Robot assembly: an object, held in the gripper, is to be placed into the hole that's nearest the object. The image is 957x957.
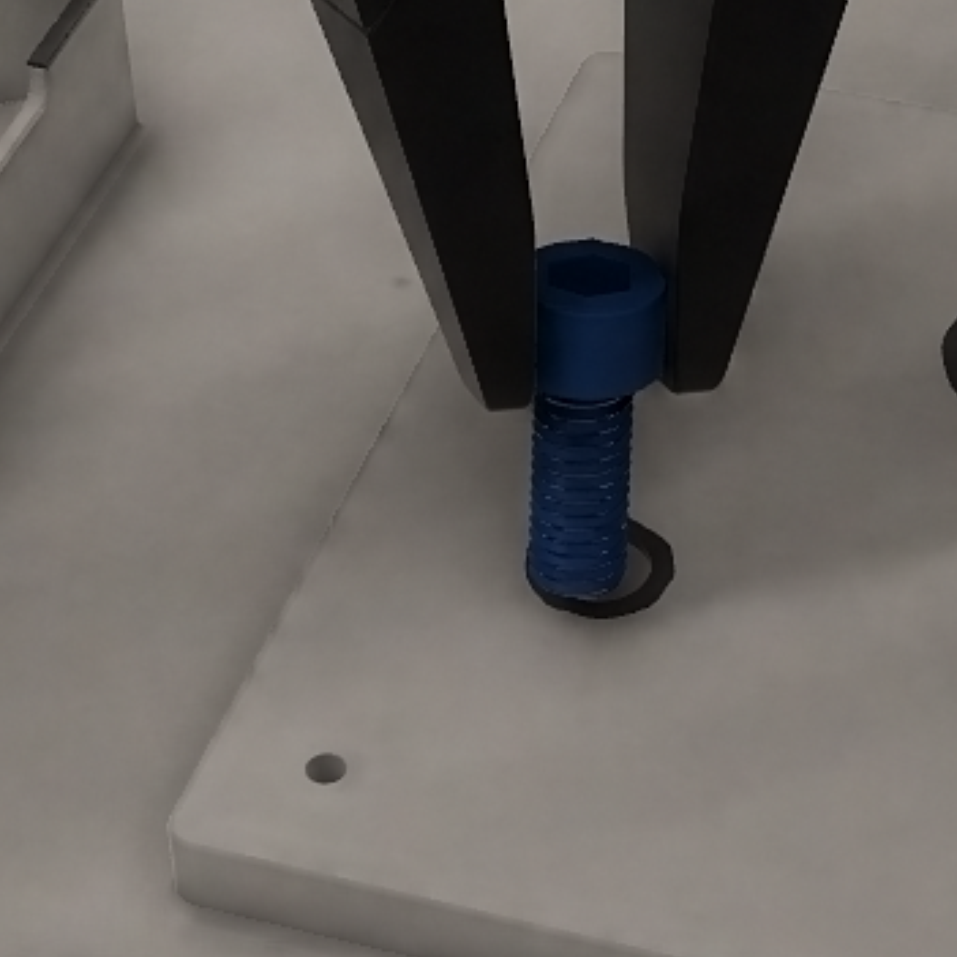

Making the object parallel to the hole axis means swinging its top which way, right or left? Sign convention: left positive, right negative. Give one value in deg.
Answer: 4
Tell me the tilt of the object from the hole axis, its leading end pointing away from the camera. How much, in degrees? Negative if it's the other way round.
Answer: -11
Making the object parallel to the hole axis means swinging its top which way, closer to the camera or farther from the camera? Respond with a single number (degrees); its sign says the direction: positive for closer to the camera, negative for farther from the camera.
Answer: 11
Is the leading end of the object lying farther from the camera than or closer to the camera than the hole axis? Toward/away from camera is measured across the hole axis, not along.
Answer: closer
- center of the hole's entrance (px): (599, 565)
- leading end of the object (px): (577, 574)
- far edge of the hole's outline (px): (598, 529)
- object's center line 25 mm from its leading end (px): (588, 313)
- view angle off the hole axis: 46°
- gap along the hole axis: 4 mm
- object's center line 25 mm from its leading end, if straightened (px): (569, 348)
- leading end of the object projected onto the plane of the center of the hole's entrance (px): (578, 606)
